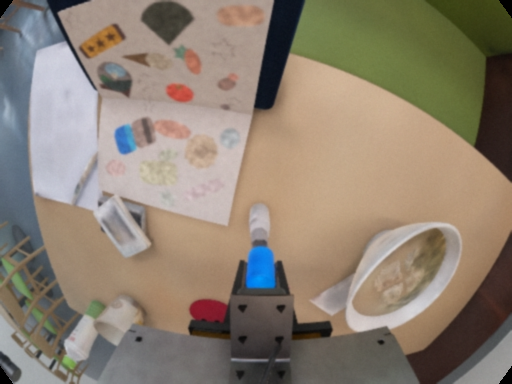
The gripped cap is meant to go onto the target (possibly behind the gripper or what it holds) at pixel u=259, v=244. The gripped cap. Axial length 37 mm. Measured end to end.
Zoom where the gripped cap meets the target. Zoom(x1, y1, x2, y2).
zoom(210, 210, 310, 310)
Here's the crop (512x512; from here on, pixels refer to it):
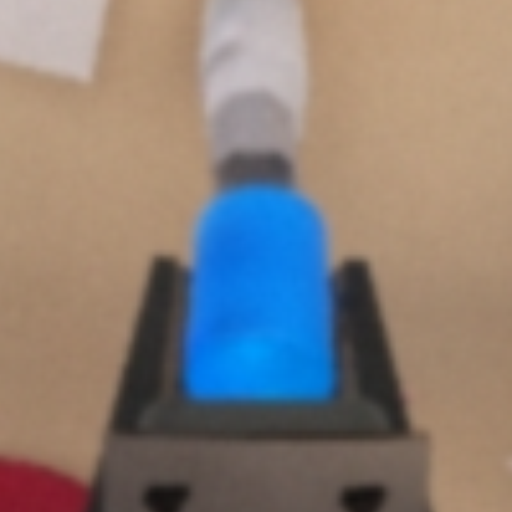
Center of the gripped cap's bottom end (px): (260, 236)
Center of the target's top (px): (255, 176)
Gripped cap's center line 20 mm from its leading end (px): (259, 311)
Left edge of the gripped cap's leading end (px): (194, 236)
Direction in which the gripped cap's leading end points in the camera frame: [0.02, -0.39, 0.92]
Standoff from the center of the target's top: 24.5 mm
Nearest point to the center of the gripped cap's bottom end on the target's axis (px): (256, 250)
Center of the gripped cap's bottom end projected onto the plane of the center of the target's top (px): (258, 163)
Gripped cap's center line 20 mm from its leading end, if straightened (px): (262, 307)
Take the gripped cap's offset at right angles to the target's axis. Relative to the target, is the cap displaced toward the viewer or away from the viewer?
Toward the viewer
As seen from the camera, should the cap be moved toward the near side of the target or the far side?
far
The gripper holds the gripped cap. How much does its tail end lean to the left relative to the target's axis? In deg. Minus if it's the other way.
1
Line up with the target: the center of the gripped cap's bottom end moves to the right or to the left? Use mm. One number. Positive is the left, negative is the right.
0.7
